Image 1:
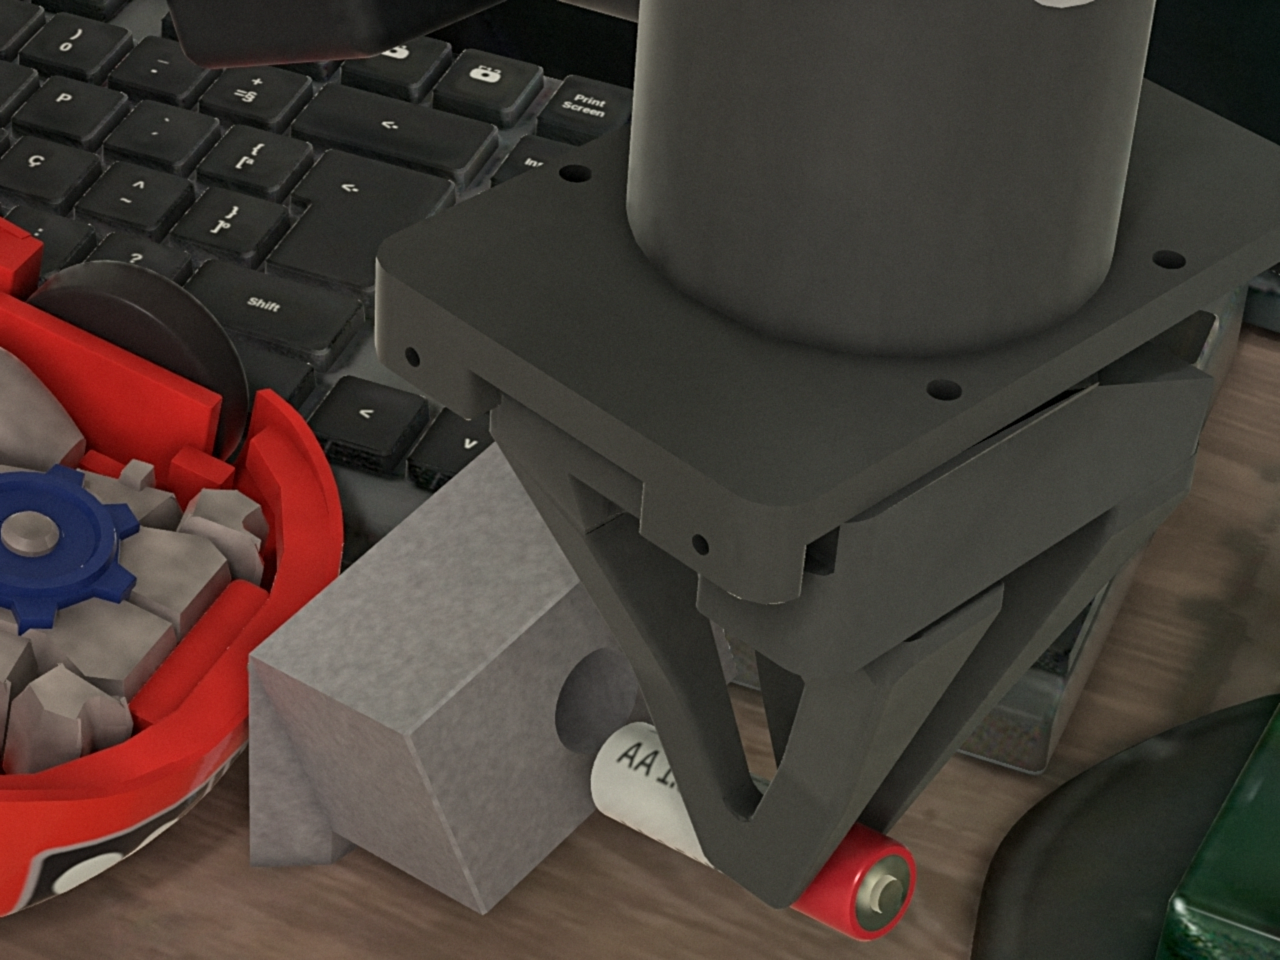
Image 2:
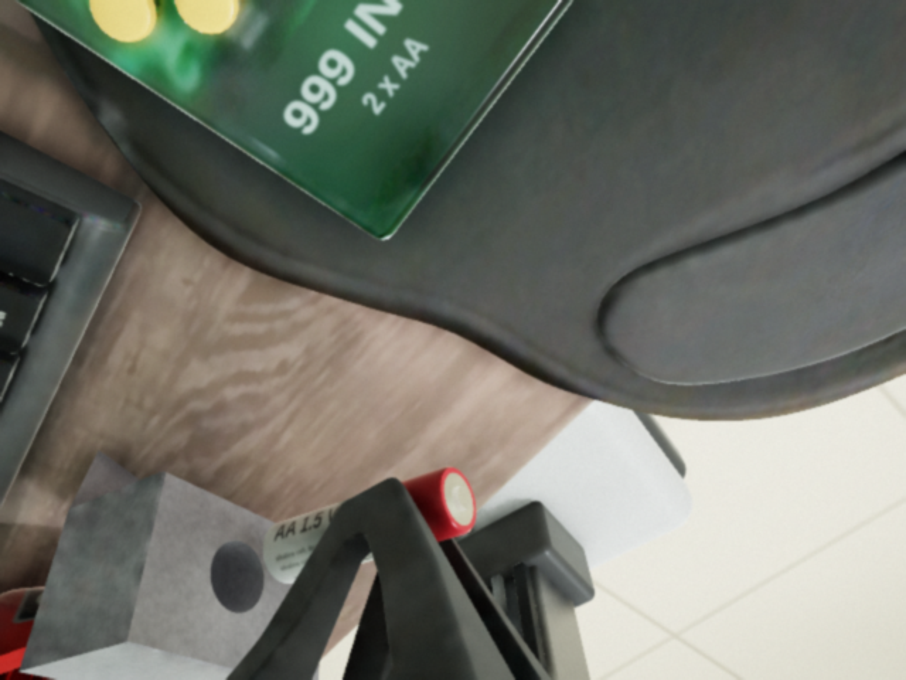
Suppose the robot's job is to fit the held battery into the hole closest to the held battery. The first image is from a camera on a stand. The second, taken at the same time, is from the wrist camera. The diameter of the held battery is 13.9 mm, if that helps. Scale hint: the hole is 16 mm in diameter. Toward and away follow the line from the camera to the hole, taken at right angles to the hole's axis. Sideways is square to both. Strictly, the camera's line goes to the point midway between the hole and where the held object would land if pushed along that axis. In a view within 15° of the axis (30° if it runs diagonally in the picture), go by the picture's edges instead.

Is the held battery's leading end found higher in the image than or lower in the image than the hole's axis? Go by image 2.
higher

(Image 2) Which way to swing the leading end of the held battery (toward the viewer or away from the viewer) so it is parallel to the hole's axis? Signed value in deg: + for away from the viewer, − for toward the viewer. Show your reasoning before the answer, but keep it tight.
Leading end at (283, 553)
50 mm back along its center line: (464, 497)
If it were straight, that would be at (465, 497)
The difference has a component of 1.1 px toward the viewer
At about 2.35 px/mm, that's 1.1 / 2.35 = 0.5 mm
Its tail end leans asin(0.5 / 50) = 1° that way, so its leading end points away from the viewer
Final answer: -1

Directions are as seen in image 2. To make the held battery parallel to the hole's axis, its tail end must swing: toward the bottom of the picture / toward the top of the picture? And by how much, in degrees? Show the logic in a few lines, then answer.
Leading end at (283, 553)
50 mm back along its center line: (464, 497)
If it were straight, that would be at (465, 497)
The difference has a component of 0.2 px toward the top of the picture
At about 5.05 px/mm, that's 0.2 / 5.05 = 0.0 mm
Its tail end leans asin(0.0 / 50) = 0° that way
Final answer: 0 deg

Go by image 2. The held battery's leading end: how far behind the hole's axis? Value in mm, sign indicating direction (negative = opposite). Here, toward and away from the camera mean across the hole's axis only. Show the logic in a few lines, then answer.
Image 2: leading end at (283, 553), hole at (238, 576)
Image 1: leading end at (623, 767), hole at (596, 700)
Let g be the gap along the axis, d the offset away from image 2's camera, and s the offset downward in image 2
s ≈ -2.0 mm
In image 2 it looks 10.7 mm out along the axis: 0.7 g + 0.71 d + 0.01 s = 10.7
In image 1 it looks 6.8 mm across the axis (down is positive): 1.0 d - 0.04 s = 6.8
Solving: g = 8.5 mm, d = 6.7 mm
Final answer: 6.7
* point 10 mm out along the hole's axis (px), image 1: (645, 724)
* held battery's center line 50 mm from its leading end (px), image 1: (890, 896)
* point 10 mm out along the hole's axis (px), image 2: (270, 566)
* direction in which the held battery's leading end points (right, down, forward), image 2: [-0.83, 0.35, 0.43]
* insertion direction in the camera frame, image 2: [-0.84, 0.35, 0.42]
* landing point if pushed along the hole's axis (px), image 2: (256, 561)
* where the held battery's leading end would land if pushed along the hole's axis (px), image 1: (582, 747)

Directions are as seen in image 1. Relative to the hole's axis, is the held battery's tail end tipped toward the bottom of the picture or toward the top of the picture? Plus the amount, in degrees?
up, 1 deg

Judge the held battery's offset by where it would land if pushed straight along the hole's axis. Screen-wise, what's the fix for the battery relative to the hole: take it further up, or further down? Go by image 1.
Take it further up on the screen.

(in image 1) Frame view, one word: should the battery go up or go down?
up
